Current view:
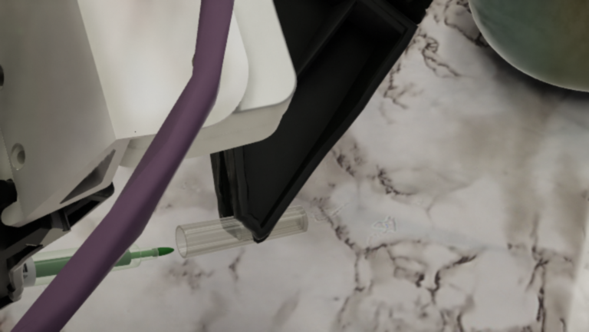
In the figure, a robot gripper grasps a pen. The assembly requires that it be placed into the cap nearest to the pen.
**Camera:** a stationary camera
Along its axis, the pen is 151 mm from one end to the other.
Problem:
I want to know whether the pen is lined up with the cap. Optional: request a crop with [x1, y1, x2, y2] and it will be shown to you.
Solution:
[100, 190, 200, 290]
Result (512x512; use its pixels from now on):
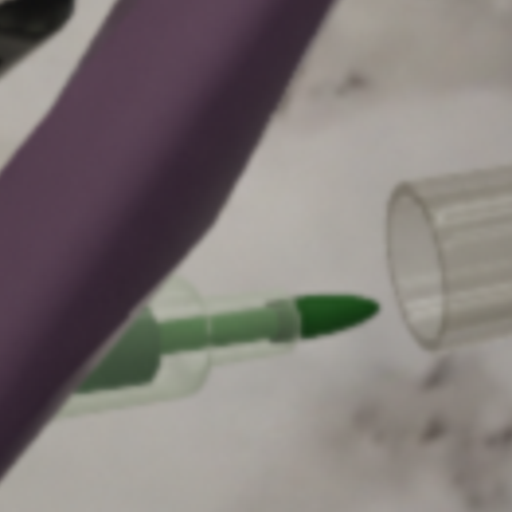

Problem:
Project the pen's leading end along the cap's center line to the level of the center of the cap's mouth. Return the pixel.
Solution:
(382, 306)

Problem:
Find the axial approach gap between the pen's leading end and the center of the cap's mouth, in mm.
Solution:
0.2

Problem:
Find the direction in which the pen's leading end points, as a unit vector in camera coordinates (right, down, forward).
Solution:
[0.86, -0.11, 0.50]

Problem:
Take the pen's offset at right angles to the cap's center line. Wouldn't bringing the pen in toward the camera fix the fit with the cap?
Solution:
Yes

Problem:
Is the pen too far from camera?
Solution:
Yes

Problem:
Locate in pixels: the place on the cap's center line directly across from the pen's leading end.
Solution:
(414, 268)

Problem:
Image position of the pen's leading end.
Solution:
(379, 306)

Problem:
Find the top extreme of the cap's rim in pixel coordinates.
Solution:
(403, 197)

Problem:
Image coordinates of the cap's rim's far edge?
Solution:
(394, 272)

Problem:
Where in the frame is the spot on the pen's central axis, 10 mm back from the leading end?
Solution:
(231, 328)

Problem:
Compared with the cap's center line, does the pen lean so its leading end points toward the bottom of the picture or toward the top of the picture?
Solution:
down

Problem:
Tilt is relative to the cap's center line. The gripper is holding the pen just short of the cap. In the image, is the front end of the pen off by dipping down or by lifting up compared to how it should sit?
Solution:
down

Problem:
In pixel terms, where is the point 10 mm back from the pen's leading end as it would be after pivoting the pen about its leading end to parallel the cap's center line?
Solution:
(224, 337)

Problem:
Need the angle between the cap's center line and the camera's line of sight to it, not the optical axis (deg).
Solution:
71

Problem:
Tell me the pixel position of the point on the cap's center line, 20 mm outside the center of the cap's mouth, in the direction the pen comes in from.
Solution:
(102, 330)

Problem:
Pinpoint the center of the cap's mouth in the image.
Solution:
(417, 268)
